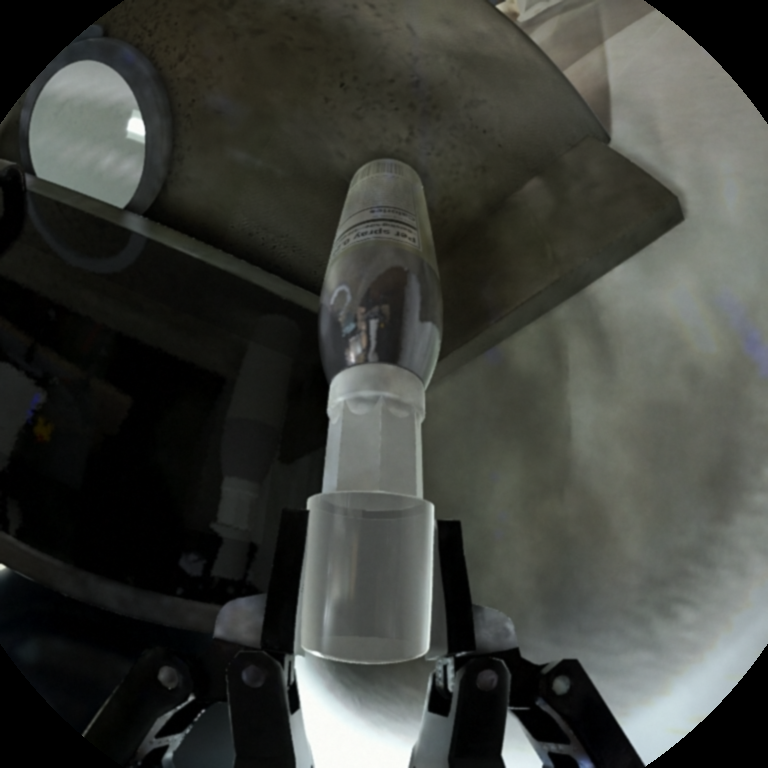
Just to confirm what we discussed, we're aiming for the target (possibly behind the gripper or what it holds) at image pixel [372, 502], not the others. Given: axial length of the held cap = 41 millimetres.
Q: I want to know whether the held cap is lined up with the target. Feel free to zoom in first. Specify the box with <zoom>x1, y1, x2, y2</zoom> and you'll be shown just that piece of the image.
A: <zoom>260, 390, 540, 670</zoom>
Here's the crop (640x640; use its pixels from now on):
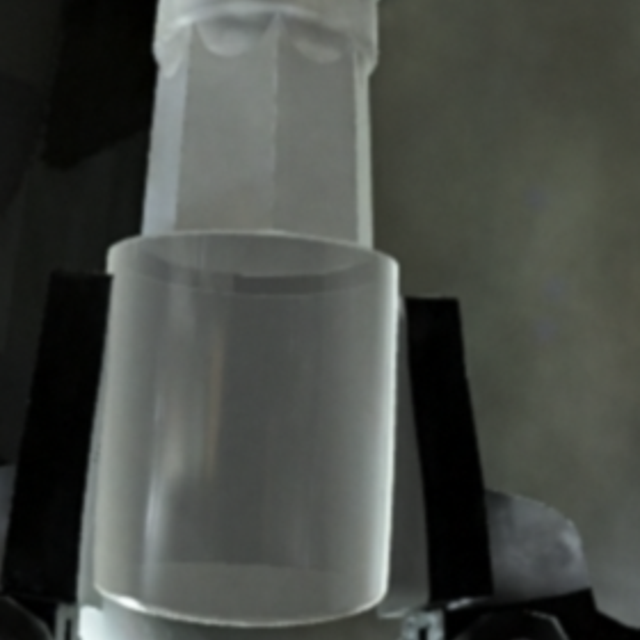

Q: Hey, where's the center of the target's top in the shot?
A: (257, 256)

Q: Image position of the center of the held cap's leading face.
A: (252, 269)

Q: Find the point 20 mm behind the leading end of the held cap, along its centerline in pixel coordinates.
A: (245, 427)

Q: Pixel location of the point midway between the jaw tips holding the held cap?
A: (249, 317)

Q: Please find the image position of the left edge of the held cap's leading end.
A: (110, 259)

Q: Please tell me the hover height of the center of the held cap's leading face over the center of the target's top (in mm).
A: 2.3

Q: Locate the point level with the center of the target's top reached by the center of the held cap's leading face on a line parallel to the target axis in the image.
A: (253, 251)

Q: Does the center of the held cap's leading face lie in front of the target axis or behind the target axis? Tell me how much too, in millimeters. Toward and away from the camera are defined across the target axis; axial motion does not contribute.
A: 2.9 mm in front

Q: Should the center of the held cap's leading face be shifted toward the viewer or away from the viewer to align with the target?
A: away

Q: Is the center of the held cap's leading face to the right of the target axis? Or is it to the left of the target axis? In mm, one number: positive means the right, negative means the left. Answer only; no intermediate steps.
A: -0.5

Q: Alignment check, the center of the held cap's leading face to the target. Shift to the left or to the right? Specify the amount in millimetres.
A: 0.5 mm right

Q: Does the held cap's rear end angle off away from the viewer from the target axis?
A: no

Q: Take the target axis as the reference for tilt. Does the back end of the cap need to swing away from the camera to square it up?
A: Yes
